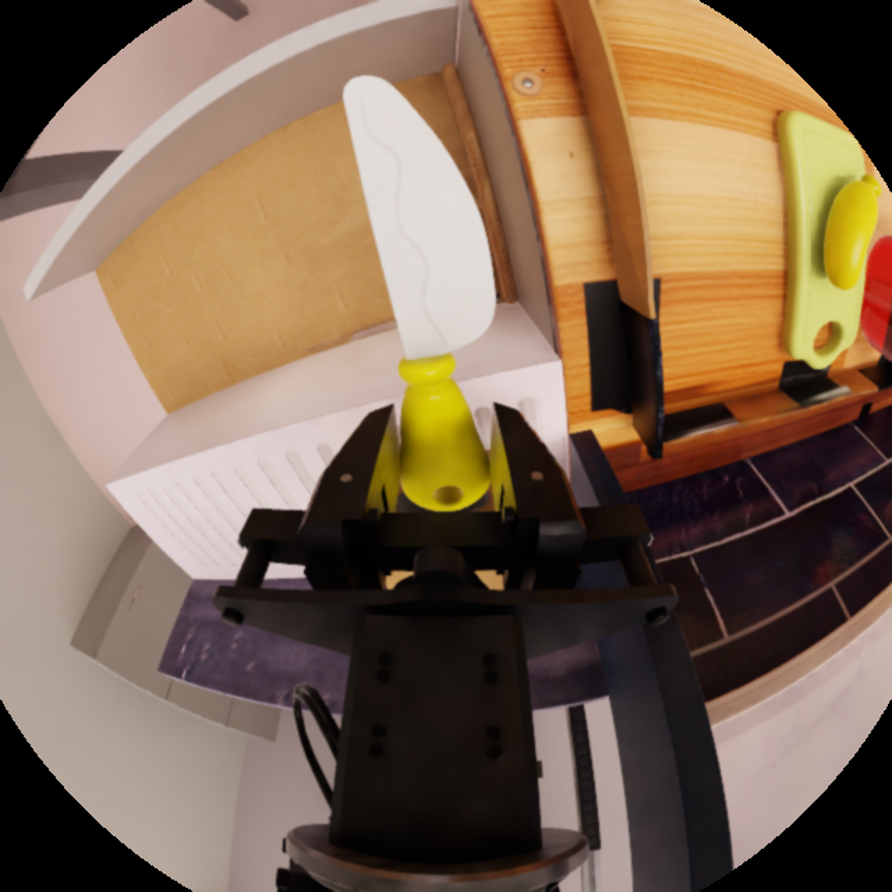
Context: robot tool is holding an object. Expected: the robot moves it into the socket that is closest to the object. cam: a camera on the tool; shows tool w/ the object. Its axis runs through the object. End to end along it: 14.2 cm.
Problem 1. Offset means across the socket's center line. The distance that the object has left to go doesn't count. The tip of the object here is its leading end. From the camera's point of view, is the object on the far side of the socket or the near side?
The near side

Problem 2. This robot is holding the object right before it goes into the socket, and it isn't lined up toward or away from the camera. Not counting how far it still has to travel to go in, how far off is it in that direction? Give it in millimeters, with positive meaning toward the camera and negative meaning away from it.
+6 mm

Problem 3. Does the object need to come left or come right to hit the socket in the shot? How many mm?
Left, 3 mm

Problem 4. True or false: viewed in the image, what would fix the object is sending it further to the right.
False

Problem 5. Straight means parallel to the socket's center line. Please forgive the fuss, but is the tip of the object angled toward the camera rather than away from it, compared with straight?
Yes

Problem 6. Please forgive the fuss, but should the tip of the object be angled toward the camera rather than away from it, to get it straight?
No

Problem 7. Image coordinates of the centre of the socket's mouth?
(441, 499)

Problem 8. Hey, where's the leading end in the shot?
(450, 506)

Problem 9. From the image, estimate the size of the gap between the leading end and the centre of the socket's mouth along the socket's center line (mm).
3 mm

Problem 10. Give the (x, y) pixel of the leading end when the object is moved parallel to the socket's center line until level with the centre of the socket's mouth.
(450, 510)

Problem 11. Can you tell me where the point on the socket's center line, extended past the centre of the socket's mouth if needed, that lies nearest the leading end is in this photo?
(441, 495)
